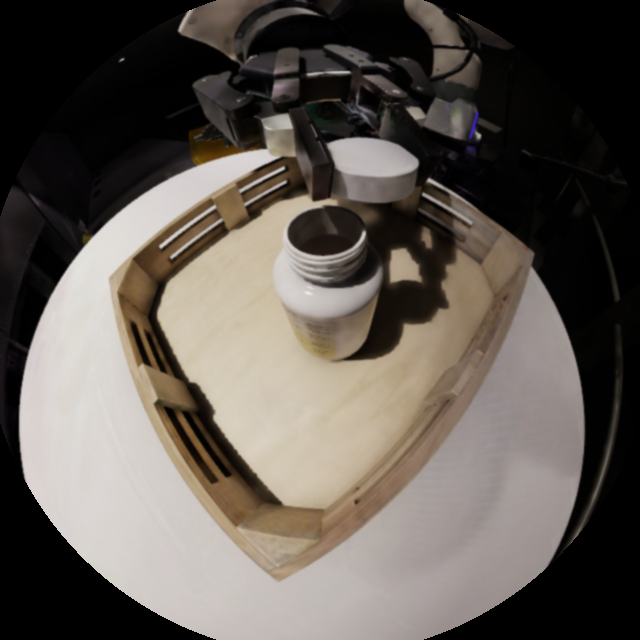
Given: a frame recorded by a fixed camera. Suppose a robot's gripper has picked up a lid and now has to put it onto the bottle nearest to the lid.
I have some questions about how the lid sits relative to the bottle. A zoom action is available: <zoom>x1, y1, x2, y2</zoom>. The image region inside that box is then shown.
<zoom>210, 60, 460, 310</zoom>
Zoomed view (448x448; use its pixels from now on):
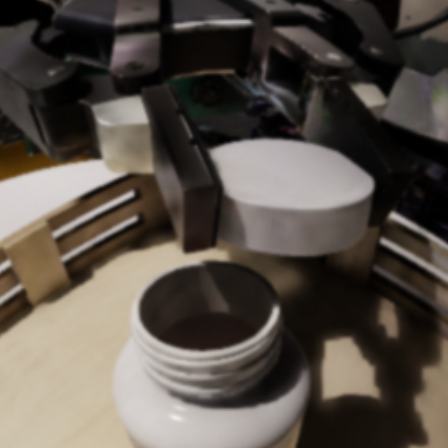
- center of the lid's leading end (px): [281, 209]
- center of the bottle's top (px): [205, 302]
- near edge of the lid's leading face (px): [288, 256]
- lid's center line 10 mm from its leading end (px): [283, 172]
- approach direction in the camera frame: [0.07, 0.45, 0.89]
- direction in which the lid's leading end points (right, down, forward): [0.08, 0.43, 0.90]
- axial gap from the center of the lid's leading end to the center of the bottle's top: 0.0161 m
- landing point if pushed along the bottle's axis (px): [277, 263]
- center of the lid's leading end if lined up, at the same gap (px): [201, 244]

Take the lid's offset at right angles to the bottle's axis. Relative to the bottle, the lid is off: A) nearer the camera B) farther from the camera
B

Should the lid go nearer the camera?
Yes

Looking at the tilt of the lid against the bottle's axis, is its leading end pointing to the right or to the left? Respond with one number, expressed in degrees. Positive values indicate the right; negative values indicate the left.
0

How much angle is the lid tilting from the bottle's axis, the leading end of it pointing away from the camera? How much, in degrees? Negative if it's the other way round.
1

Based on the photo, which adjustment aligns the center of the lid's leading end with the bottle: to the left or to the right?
left
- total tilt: 1°
